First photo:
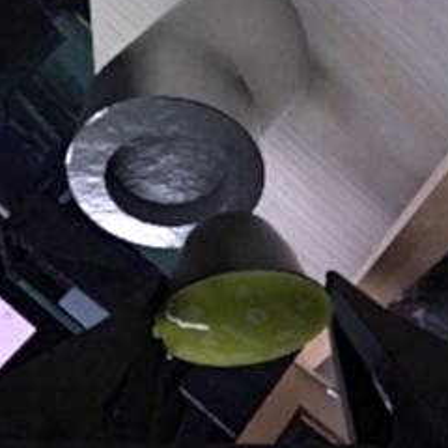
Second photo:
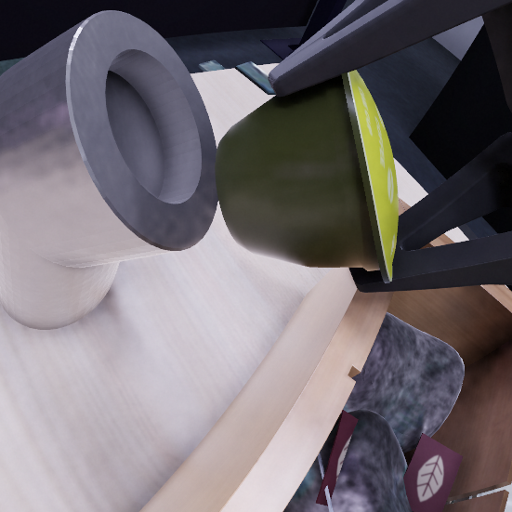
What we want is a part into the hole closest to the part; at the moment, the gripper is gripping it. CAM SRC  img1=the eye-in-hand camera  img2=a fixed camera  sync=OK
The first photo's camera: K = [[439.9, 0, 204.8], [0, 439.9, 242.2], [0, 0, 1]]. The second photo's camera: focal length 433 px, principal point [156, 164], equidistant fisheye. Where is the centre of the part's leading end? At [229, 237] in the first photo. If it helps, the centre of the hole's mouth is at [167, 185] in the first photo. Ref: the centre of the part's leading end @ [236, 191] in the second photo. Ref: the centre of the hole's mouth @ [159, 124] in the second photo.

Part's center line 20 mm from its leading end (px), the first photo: [236, 284]
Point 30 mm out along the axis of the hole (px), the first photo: [162, 249]
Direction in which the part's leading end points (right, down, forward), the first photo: [-0.08, -0.76, 0.65]
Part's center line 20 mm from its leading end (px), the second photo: [313, 176]
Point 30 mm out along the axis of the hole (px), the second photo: [257, 87]
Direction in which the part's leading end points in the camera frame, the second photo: [-0.83, 0.20, 0.51]
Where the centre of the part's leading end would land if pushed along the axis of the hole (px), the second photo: [177, 207]
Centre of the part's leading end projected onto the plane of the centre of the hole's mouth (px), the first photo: [227, 201]

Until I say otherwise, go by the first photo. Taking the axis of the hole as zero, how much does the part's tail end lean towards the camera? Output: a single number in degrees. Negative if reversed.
0

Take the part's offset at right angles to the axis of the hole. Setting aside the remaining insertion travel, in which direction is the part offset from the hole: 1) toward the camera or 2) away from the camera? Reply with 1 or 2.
2

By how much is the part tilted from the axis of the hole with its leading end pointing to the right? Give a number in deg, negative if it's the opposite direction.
-4
